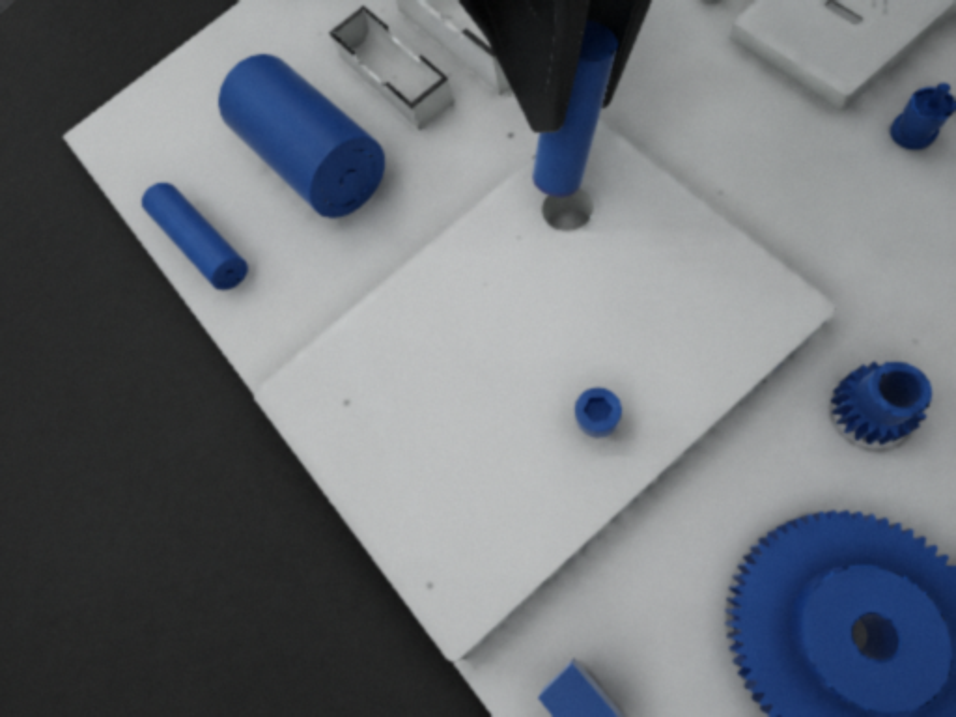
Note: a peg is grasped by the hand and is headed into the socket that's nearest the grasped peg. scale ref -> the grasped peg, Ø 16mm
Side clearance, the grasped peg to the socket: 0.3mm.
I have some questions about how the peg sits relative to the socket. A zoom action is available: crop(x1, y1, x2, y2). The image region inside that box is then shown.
crop(450, 0, 750, 300)
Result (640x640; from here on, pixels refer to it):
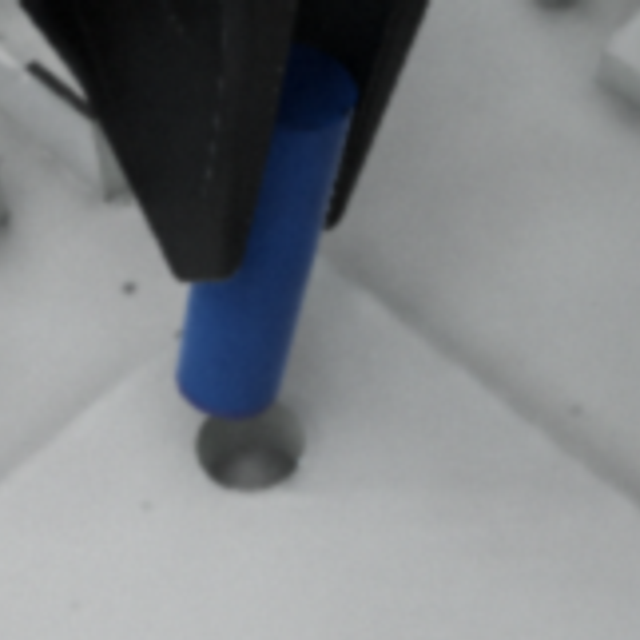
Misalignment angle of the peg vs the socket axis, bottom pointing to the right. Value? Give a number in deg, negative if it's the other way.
-12
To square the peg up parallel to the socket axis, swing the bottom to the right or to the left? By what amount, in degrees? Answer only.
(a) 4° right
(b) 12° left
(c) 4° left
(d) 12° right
d
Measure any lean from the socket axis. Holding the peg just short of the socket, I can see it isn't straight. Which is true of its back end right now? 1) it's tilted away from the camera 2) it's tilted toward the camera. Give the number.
1
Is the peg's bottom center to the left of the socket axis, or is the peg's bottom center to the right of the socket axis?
left
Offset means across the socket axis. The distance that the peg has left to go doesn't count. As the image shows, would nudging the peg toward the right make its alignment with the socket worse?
No
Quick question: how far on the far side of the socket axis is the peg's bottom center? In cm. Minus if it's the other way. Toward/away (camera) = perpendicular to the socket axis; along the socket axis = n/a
0.4
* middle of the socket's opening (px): [250, 443]
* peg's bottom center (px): [228, 380]
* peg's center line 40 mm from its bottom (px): [275, 152]
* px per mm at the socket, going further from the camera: 5.6
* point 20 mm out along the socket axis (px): [245, 367]
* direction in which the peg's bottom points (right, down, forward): [-0.04, 0.47, 0.88]
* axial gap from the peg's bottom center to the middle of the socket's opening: 1.2 cm
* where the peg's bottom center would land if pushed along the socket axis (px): [231, 424]
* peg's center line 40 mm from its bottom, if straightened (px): [211, 191]
